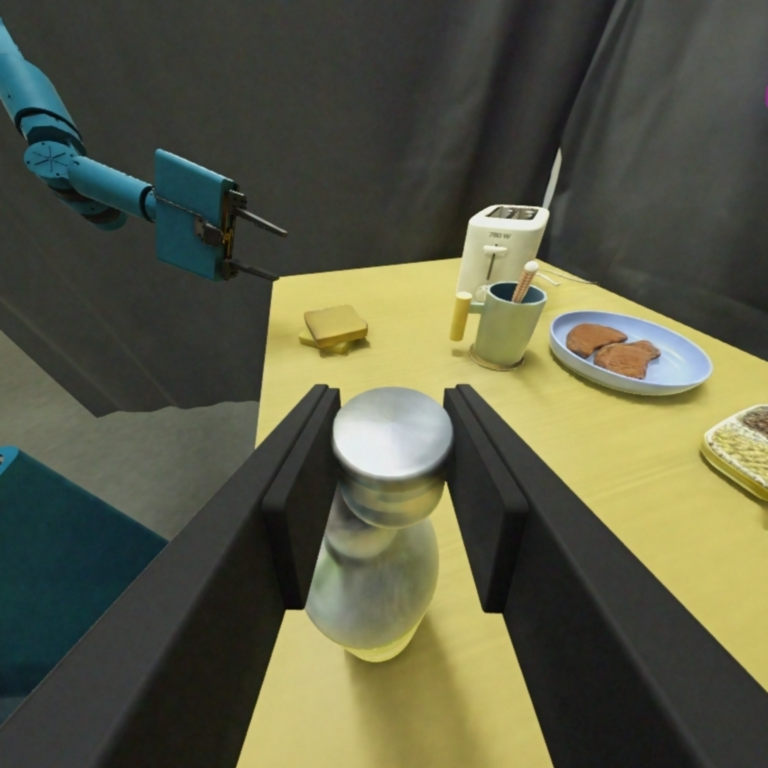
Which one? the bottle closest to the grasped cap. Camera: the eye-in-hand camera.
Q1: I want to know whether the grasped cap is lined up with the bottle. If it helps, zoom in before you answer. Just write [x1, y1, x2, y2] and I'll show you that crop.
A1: [280, 370, 550, 640]
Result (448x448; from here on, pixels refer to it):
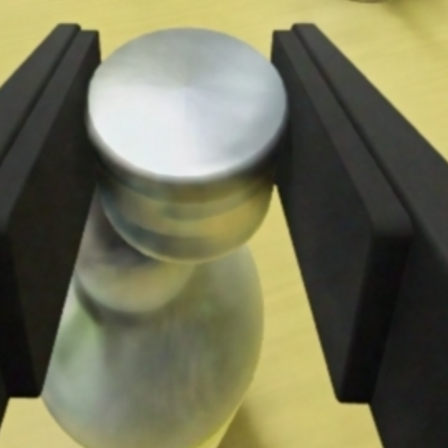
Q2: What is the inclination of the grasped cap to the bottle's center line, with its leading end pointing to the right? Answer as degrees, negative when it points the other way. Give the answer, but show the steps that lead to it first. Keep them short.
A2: Leading end at (185, 178)
20 mm back along its center line: (186, 98)
If it were straight, that would be at (186, 106)
The difference has a component of 0.9 px to the right
At about 7.03 px/mm, that's 0.9 / 7.03 = 0.1 mm
Its rear end leans asin(0.1 / 20) = 0° that way
=> 0
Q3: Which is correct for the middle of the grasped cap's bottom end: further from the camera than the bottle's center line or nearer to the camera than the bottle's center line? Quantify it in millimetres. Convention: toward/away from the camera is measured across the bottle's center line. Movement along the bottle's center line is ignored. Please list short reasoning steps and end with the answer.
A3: Leading end at (185, 178), bottle at (127, 192)
Gap along the axis ≈ 7.7 mm
Pushed straight on, it lands at (185, 199)
Its miss has a component of 13.5 px nearer to the camera
Scale that way ≈ 5.21 px/mm
Offset = 13.5 / 5.21 = 2.6 mm
=> nearer, 2.6 mm
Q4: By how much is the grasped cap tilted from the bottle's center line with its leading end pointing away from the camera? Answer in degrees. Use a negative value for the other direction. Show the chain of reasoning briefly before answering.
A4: Leading end at (185, 178)
20 mm back along its center line: (186, 98)
If it were straight, that would be at (186, 106)
The difference has a component of 8.3 px further from the camera
At about 5.71 px/mm, that's 8.3 / 5.71 = 1.5 mm
Its rear end leans asin(1.5 / 20) = 4° that way, so its leading end points nearer to the camera
=> -4
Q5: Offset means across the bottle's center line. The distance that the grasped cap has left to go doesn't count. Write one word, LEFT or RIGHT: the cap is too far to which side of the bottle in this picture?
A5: RIGHT
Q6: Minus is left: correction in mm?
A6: -10.5 mm
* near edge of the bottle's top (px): (130, 272)
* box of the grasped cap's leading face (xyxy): [100, 113, 271, 266]
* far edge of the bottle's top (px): (125, 130)
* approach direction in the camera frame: [0.02, 0.74, 0.67]
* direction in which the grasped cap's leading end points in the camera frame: [0.02, 0.79, 0.61]
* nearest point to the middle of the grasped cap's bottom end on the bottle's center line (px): (123, 171)
